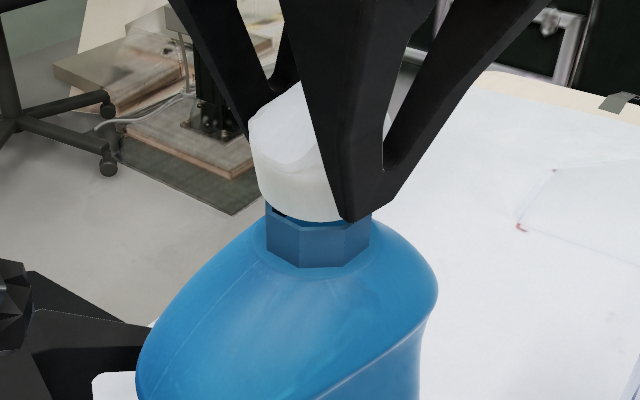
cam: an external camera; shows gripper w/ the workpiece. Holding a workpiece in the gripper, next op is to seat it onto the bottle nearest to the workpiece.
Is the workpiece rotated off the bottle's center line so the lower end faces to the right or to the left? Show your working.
Lower end at (323, 171)
10 mm back along its center line: (320, 141)
If it were straight, that would be at (324, 134)
The difference has a component of 3.8 px to the left
At about 4.34 px/mm, that's 3.8 / 4.34 = 0.9 mm
Its back end leans asin(0.9 / 10) = 5° that way, so its lower end points to the right
=> Right

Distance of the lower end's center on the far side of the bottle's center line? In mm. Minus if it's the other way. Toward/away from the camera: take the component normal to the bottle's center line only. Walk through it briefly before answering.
Lower end at (323, 171), bottle at (317, 199)
Gap along the axis ≈ 4.9 mm
Pushed straight on, it lands at (322, 189)
Its miss has a component of 10.4 px further from the camera
Scale that way ≈ 2.26 px/mm
Offset = 10.4 / 2.26 = 4.6 mm
=> 4.6

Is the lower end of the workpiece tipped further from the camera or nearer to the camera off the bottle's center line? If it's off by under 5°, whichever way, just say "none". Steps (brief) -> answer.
Lower end at (323, 171)
10 mm back along its center line: (320, 141)
If it were straight, that would be at (324, 134)
The difference has a component of 5.4 px nearer to the camera
At about 2.07 px/mm, that's 5.4 / 2.07 = 2.6 mm
Its back end leans asin(2.6 / 10) = 15° that way, so its lower end points further from the camera
=> Further

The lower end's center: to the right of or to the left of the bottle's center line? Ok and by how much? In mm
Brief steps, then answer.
Lower end at (323, 171), bottle at (317, 199)
Gap along the axis ≈ 4.9 mm
Pushed straight on, it lands at (322, 189)
Its miss has a component of 4.5 px to the right
Scale that way ≈ 4.14 px/mm
Offset = 4.5 / 4.14 = 1.1 mm
=> Right, 1.1 mm
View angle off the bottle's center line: 56°
